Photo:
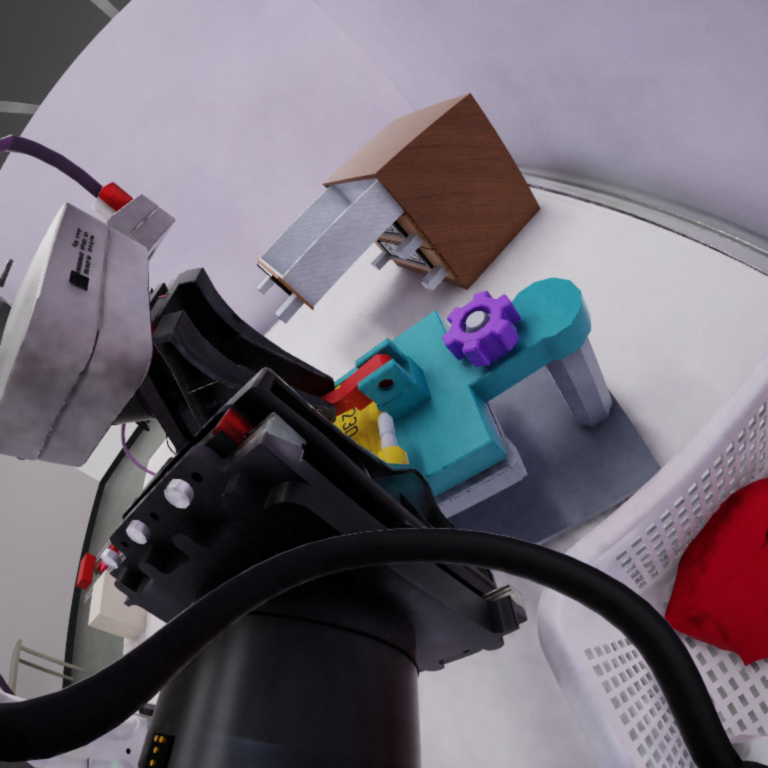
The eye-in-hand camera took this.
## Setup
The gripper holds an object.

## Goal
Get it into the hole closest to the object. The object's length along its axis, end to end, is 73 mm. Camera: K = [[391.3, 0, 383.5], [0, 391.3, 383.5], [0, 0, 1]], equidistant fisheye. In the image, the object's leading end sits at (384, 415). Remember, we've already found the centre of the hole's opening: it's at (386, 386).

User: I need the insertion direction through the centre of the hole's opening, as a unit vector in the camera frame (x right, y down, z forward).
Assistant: [-0.12, -0.67, 0.73]
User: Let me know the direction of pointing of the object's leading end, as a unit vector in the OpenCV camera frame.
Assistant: [-0.11, -0.55, 0.83]
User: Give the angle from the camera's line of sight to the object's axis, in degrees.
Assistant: 39°
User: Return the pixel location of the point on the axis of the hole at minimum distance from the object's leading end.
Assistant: (390, 408)
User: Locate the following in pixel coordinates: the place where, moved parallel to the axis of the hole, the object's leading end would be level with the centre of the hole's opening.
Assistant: (380, 393)
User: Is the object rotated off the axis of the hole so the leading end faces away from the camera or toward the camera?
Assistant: away
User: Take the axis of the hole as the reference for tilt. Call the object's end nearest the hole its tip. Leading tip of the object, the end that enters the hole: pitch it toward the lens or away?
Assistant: Toward the lens
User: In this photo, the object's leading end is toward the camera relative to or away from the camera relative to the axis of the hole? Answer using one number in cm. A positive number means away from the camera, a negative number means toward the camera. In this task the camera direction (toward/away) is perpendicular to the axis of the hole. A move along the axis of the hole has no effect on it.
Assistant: 0.47
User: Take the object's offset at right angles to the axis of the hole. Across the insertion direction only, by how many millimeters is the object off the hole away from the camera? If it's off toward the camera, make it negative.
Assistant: +4.7 mm
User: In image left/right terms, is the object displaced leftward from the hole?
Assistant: Yes
